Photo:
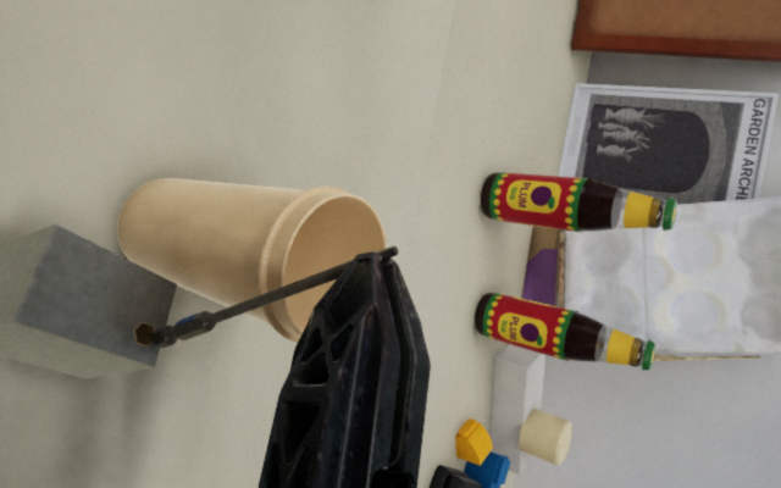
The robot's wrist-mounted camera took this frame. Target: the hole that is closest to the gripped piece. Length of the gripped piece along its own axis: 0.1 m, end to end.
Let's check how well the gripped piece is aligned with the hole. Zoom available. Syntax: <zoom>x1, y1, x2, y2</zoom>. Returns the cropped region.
<zoom>100, 270, 230, 400</zoom>
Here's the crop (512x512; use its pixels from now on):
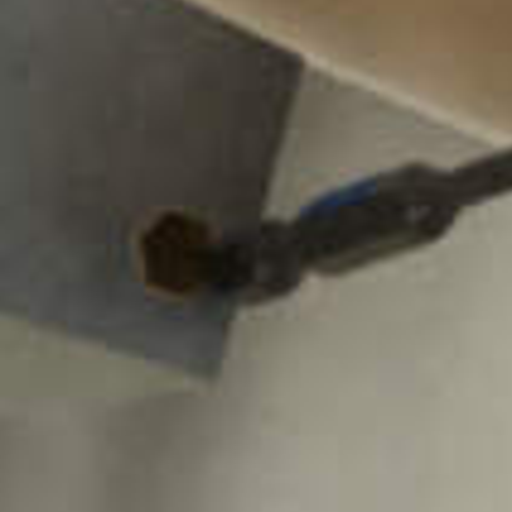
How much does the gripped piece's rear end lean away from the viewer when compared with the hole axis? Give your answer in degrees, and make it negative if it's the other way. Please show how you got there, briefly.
If it were straight, the gripped piece would be seen about 39° from end-on
It's seen about 38° from end-on
Its rear end leans 39 - 38 = 1° toward the viewer, so its leading end points away from the viewer
So: -1
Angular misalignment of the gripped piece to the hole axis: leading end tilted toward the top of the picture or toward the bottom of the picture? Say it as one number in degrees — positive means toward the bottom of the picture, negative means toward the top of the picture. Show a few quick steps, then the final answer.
Leading end at (234, 272)
30 mm back along its center line: (464, 186)
If it were straight, that would be at (480, 224)
The difference has a component of 40.1 px toward the top of the picture
At about 11.92 px/mm, that's 40.1 / 11.92 = 3.4 mm
Its rear end leans asin(3.4 / 30) = 7° that way, so its leading end points toward the bottom of the picture
So: 7
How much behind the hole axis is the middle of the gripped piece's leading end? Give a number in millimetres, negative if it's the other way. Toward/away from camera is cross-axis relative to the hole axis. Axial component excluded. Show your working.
Leading end at (234, 272), hole at (178, 253)
Gap along the axis ≈ 1.6 mm
Pushed straight in, it lands at (222, 274)
Its miss has a component of 39.9 px away from the viewer
Scale that way ≈ 9.88 px/mm
Offset = 39.9 / 9.88 = 4.0 mm
So: 4.0
